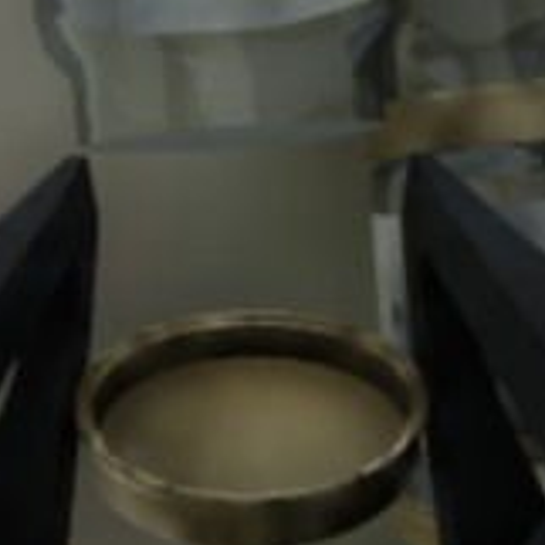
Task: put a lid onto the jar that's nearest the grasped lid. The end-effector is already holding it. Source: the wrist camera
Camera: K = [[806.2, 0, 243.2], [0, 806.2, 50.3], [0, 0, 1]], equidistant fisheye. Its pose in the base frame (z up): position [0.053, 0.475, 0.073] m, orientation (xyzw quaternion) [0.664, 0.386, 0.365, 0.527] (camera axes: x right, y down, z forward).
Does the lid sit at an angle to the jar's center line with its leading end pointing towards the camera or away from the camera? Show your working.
If it were straight, the lid would be seen about 104° from end-on
It's seen about 122° from end-on
Its tail end leans 122 - 104 = 18° away from the camera, so its leading end points towards the camera
Final answer: towards
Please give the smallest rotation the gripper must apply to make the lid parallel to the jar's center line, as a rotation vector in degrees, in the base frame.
[-11, -15, 0]
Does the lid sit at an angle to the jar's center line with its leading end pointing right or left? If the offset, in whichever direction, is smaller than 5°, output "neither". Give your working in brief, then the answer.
Leading end at (251, 387)
10 mm back along its center line: (252, 445)
If it were straight, that would be at (256, 456)
The difference has a component of 4.1 px left
At about 7.24 px/mm, that's 4.1 / 7.24 = 0.6 mm
Its tail end leans asin(0.6 / 10) = 3° that way, so its leading end points right
Final answer: neither
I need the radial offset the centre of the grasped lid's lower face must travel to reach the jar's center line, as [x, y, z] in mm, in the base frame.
[-0.4, 0.3, 0.0]
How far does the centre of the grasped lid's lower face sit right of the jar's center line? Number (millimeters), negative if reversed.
-0.1
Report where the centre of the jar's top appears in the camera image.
(232, 139)
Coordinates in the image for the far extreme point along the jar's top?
(233, 149)
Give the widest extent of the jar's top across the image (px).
308
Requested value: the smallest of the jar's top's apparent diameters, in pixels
23
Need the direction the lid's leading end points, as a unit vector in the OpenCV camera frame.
[-0.01, -0.99, -0.14]
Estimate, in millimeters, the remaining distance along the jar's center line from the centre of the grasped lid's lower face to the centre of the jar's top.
34.0 mm
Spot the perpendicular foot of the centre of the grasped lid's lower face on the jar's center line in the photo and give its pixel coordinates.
(252, 388)
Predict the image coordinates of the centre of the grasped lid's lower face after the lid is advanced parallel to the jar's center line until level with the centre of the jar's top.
(231, 140)
